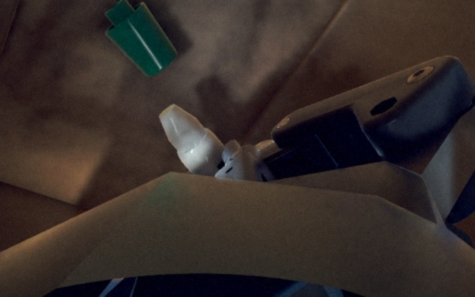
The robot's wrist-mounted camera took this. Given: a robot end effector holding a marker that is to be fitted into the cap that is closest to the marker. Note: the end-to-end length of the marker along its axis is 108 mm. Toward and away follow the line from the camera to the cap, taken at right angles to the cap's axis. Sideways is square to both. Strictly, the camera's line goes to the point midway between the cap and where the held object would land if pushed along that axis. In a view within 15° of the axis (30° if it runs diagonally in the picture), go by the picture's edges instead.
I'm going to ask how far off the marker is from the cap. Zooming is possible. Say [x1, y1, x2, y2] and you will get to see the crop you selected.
[50, 20, 240, 210]
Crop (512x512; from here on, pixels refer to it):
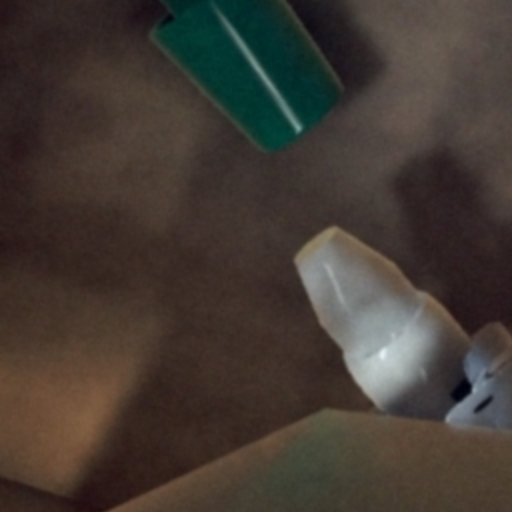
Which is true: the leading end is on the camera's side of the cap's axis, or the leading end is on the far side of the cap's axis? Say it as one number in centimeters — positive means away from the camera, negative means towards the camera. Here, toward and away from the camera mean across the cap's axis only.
-1.55
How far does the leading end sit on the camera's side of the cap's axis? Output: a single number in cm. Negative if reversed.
1.55
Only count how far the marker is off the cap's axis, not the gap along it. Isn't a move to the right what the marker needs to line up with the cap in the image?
Yes
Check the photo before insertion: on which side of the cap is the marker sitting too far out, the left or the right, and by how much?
The left, 10.7 mm
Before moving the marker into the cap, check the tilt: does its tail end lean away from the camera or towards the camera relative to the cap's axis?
towards
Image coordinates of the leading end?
(315, 244)
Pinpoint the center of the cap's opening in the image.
(302, 118)
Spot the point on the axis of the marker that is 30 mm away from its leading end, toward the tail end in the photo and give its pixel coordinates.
(436, 387)
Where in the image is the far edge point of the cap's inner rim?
(294, 111)
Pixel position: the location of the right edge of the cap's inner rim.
(339, 88)
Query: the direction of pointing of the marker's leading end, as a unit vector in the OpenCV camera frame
[-0.57, -0.72, -0.40]
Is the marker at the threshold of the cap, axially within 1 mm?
no
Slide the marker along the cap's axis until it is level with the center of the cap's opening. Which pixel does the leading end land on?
(263, 184)
